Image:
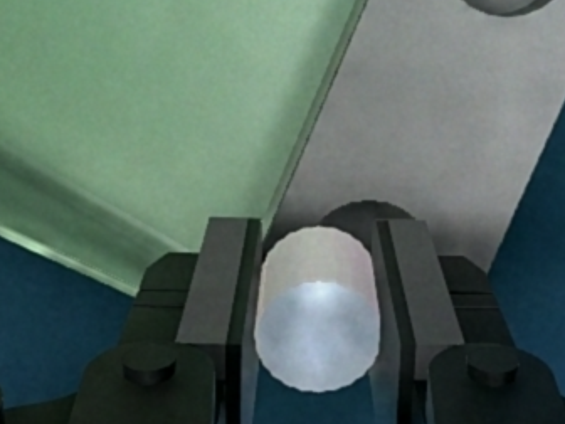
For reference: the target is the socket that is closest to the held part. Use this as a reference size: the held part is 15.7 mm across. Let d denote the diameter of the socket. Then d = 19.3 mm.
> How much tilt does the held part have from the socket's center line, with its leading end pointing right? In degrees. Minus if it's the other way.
1
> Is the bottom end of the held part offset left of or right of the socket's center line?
left
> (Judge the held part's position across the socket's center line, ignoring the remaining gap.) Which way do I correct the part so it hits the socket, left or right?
right
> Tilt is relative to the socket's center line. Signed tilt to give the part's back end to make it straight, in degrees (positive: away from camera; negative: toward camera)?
-10°
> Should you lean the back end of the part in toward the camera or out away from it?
toward
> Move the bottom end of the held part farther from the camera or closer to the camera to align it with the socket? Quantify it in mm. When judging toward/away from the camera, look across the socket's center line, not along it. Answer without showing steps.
1 mm farther
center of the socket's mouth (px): (368, 267)
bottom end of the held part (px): (318, 278)
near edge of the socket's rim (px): (361, 200)
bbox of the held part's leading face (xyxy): [260, 225, 376, 330]
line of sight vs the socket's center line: 16°
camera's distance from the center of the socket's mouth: 15.4 cm
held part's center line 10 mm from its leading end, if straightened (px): (319, 301)
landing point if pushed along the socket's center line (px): (318, 267)
